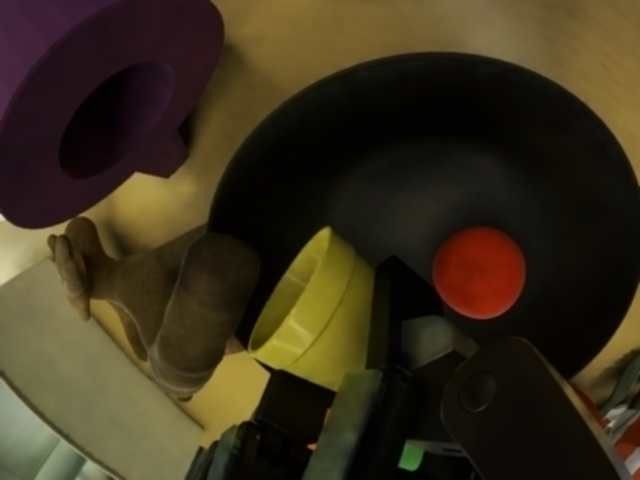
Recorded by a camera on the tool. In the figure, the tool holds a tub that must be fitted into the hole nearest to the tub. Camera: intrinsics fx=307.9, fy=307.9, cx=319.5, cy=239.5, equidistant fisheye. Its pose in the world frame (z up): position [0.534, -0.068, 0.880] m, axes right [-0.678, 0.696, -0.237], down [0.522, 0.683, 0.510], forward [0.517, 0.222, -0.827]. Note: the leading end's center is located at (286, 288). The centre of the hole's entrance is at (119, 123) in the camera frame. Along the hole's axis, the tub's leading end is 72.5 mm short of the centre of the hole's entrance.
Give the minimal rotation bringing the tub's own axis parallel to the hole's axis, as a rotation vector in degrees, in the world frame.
[3, 0, -10]
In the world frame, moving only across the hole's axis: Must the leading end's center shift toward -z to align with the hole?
yes
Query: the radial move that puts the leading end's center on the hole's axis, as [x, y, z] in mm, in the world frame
[1.5, 0.0, -1.8]
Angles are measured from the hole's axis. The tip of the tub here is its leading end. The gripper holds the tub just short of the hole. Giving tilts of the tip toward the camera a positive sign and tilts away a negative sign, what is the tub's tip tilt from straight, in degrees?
-5°
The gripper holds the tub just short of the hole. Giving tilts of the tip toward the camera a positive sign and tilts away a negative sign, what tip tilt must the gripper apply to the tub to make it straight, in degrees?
+5°
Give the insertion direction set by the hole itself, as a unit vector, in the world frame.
[0.00, -1.00, 0.00]
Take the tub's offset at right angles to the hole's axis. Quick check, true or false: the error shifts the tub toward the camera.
True
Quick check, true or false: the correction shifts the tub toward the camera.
False
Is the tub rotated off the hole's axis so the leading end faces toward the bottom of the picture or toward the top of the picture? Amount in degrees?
down, 10 degrees
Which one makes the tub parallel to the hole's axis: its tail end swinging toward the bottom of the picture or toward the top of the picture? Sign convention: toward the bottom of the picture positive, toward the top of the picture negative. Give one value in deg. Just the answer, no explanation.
10
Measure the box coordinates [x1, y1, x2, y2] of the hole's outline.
[58, 61, 174, 179]
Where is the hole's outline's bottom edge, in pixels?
(69, 179)
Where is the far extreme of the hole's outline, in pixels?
(139, 144)
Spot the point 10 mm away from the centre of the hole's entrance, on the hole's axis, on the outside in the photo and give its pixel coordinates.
(138, 143)
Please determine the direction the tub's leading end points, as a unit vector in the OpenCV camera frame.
[-0.82, -0.55, -0.17]
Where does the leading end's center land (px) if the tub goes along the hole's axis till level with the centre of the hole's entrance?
(117, 121)
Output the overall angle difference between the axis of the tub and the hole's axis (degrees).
11 degrees
